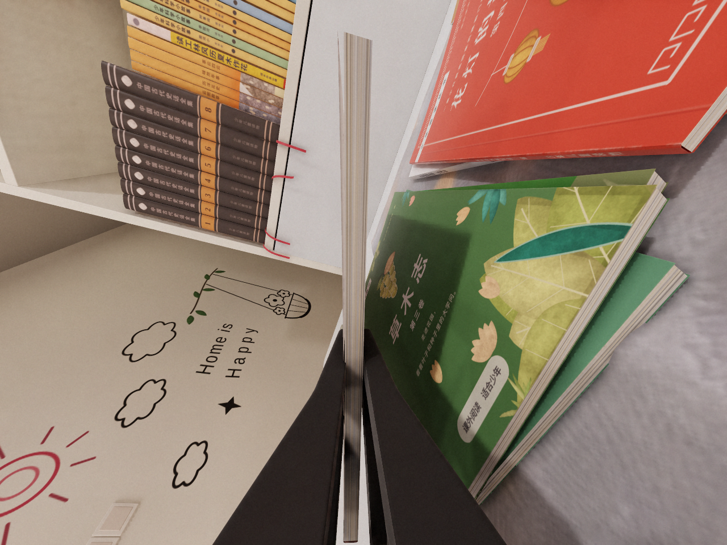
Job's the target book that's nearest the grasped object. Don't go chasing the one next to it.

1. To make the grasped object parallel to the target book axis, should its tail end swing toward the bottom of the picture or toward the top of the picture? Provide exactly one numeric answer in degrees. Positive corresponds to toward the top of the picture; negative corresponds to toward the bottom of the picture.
13
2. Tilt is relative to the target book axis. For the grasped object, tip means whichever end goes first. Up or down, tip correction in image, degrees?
Down 13°
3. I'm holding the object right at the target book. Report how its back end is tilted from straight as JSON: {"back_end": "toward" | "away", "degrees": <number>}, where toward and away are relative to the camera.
{"back_end": "away", "degrees": 10}
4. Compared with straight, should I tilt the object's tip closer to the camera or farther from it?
Farther from the camera.
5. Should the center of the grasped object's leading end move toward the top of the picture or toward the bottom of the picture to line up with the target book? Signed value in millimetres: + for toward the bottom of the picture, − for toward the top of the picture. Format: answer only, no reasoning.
13.1
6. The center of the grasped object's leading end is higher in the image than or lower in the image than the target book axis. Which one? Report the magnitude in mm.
13.1 mm higher
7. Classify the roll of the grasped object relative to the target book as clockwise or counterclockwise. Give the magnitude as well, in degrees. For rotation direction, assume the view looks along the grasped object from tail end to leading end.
5° counterclockwise
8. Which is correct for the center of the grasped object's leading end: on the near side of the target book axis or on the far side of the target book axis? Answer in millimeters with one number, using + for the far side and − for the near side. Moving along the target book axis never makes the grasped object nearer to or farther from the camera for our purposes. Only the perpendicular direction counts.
10.1
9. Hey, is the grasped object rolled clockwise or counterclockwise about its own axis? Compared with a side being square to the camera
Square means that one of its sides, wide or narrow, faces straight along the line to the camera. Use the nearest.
clockwise
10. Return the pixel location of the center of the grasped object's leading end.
[356, 272]
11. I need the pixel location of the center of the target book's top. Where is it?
[396, 299]
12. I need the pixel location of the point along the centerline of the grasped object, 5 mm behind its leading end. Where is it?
[350, 272]
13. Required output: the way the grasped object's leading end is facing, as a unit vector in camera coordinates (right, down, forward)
[1.00, 0.01, 0.05]
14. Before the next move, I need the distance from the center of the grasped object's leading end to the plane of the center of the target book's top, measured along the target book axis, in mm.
34.2
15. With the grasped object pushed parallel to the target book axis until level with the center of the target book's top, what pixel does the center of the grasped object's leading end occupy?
[395, 282]
